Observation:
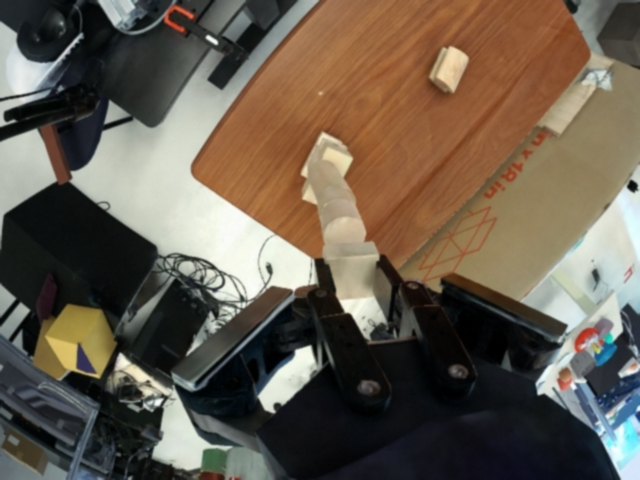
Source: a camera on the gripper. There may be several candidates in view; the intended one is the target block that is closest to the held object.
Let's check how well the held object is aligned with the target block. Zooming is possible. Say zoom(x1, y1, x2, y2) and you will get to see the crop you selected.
zoom(290, 200, 390, 300)
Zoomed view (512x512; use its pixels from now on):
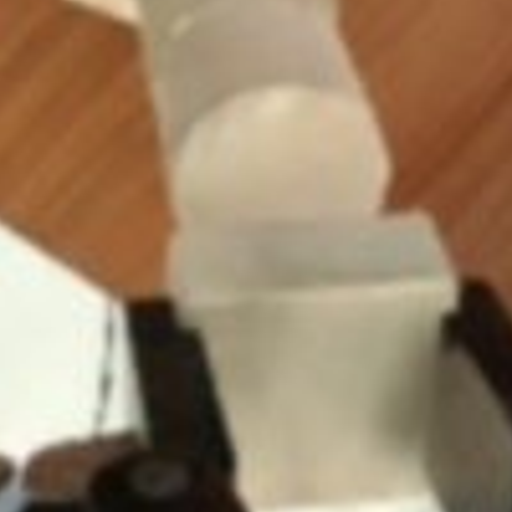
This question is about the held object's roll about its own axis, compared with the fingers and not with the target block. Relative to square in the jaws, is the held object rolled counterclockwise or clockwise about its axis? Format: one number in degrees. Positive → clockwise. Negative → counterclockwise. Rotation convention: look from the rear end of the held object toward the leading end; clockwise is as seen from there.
-1
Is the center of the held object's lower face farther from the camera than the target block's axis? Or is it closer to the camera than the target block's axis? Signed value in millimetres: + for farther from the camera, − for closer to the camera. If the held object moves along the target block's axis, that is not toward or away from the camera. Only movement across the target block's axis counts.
+2.3
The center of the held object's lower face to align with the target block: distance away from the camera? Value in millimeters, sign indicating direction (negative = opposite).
-2.3
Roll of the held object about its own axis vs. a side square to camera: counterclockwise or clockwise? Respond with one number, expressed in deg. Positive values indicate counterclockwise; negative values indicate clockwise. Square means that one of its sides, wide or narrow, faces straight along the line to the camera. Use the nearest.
-14
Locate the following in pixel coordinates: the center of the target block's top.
(280, 184)
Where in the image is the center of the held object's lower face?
(293, 328)
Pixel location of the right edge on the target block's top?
(388, 155)
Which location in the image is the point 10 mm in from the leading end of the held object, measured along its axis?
(308, 381)
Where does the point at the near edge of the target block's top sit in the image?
(254, 87)
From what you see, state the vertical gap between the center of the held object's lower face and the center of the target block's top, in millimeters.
28.6
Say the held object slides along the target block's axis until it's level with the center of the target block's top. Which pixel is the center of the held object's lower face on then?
(262, 204)
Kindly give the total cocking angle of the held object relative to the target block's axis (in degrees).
2
